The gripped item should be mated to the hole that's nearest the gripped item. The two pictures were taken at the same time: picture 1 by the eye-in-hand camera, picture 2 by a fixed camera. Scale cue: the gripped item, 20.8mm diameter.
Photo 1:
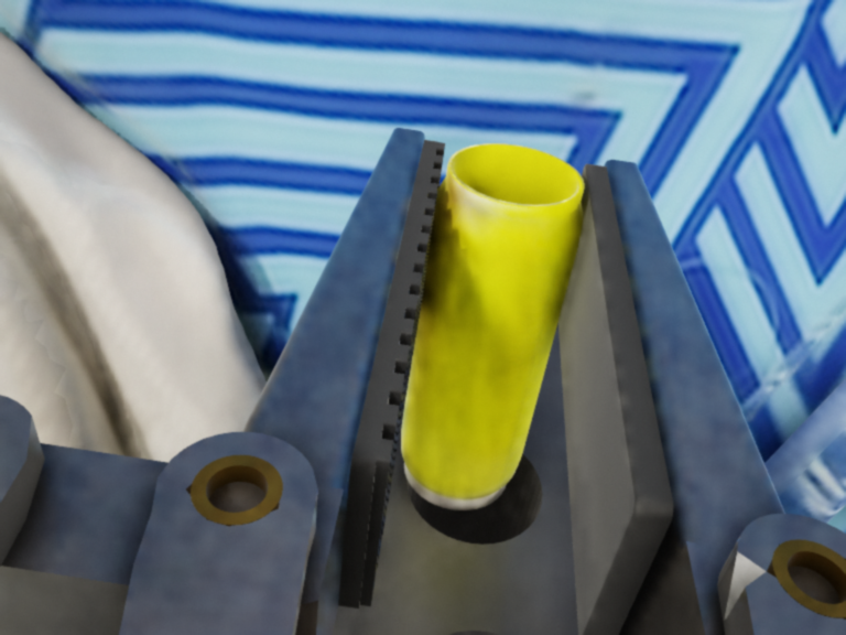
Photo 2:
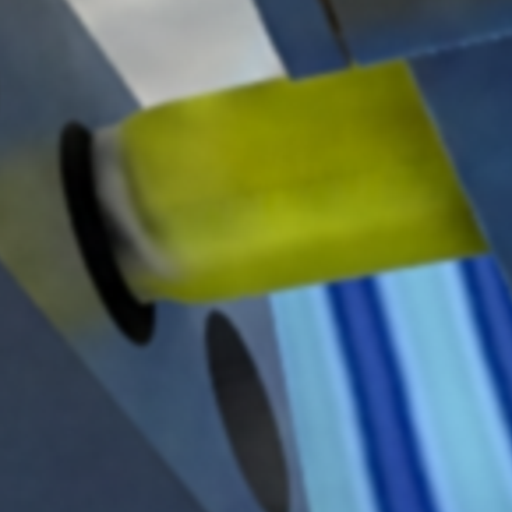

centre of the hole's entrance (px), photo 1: (474, 484)
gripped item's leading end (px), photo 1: (455, 469)
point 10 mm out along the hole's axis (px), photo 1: (483, 447)
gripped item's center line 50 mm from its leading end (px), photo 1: (506, 220)
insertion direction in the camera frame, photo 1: [-0.10, 0.75, 0.65]
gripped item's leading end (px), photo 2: (121, 214)
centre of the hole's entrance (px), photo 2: (107, 231)
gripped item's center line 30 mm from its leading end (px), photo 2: (412, 156)
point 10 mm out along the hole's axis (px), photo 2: (199, 207)
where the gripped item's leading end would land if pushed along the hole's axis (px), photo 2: (114, 216)
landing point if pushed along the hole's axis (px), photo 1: (455, 471)

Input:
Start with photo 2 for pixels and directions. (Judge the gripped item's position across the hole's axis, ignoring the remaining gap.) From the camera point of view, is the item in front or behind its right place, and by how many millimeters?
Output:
Behind, 4 mm

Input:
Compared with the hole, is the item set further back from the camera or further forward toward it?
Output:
Further back

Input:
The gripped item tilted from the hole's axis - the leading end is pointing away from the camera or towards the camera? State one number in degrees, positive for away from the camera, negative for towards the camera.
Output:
-3

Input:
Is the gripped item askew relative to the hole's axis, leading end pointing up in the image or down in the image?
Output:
up

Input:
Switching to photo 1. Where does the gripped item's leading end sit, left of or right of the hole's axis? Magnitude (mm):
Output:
left, 4 mm

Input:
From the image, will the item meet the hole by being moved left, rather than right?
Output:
No
